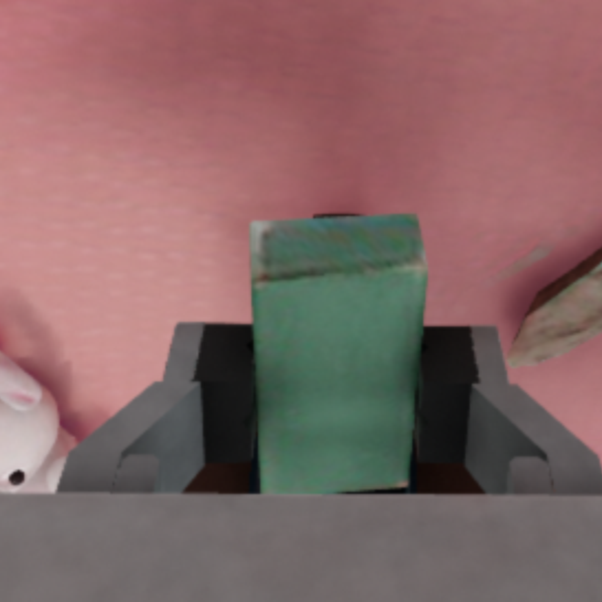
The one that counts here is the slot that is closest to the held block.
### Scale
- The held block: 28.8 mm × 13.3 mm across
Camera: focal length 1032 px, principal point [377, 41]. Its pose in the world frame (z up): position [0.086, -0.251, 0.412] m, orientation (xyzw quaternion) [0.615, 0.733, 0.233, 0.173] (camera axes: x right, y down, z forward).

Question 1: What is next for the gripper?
Turn the held block 6 degrees clockwise, as seen from its back end. Then push it straight in.

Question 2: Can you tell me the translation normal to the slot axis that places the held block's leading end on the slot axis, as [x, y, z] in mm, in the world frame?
[0.0, 0.1, -0.1]

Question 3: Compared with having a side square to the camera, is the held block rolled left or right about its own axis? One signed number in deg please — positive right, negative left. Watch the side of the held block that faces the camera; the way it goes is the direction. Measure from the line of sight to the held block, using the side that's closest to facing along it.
5

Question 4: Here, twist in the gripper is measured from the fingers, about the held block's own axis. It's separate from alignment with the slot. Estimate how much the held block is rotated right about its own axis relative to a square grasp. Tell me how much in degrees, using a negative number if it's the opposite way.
5

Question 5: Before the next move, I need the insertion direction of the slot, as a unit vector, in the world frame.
[0.99, 0.16, 0.00]

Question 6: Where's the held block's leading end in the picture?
[332, 463]

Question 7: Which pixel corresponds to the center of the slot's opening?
[333, 472]

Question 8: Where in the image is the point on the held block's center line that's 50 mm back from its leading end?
[336, 293]

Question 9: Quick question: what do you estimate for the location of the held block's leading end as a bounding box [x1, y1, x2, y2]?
[259, 429, 408, 500]

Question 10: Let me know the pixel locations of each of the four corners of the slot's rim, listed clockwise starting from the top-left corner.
[260, 438], [408, 439], [410, 507], [253, 507]

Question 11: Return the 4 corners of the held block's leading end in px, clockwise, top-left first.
[259, 439], [399, 429], [408, 488], [260, 500]

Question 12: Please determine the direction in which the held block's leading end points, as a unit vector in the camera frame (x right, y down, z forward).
[-0.04, 0.82, 0.57]

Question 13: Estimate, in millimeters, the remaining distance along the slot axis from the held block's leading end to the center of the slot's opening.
3.0 mm

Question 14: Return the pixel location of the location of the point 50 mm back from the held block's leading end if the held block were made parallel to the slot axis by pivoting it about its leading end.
[332, 288]

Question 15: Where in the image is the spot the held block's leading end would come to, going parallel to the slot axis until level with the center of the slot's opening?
[332, 472]
